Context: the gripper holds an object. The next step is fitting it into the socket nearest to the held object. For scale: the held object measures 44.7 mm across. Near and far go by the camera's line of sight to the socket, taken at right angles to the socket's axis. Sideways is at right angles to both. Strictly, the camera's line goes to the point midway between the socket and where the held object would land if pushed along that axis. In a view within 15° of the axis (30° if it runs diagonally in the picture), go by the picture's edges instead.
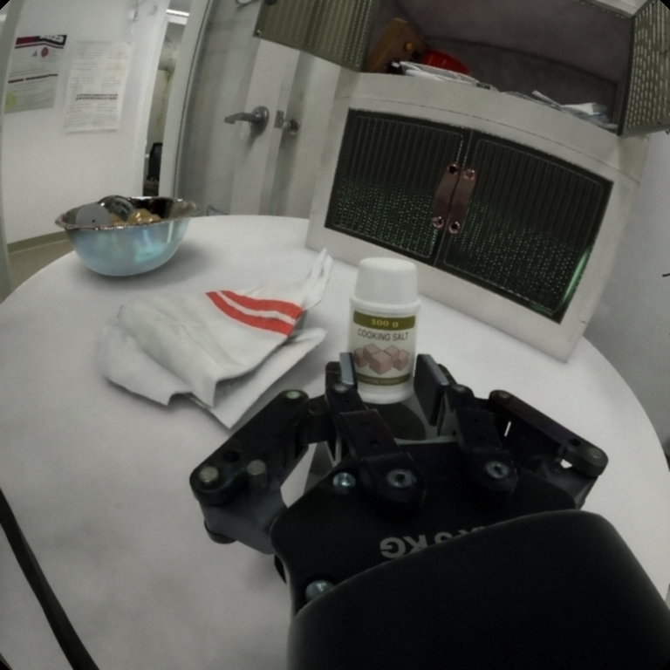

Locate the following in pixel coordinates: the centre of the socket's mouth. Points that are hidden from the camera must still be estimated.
(387, 425)
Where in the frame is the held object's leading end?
(377, 383)
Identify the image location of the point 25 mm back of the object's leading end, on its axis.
(381, 343)
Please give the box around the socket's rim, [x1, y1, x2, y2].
[346, 397, 425, 458]
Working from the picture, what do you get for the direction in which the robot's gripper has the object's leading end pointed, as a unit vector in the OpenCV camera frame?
[-0.04, 0.93, 0.36]
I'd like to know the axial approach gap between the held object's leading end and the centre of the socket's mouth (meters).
0.0183 m
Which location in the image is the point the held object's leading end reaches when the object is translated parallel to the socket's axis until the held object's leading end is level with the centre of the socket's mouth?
(369, 406)
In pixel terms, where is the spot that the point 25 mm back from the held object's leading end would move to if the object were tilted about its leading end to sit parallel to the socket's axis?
(389, 348)
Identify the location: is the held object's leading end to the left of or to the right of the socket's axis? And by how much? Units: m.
Left, 0.0143 m
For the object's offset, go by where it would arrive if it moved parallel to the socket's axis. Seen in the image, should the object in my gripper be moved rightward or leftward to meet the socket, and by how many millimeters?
Rightward, 14.3 mm
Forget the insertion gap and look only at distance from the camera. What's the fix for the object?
Move it toward the camera.
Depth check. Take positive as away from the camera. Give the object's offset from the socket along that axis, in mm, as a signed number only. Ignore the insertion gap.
+10.5
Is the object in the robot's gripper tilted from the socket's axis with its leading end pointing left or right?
Right
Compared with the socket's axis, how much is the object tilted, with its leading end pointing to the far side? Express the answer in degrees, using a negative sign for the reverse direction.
-6
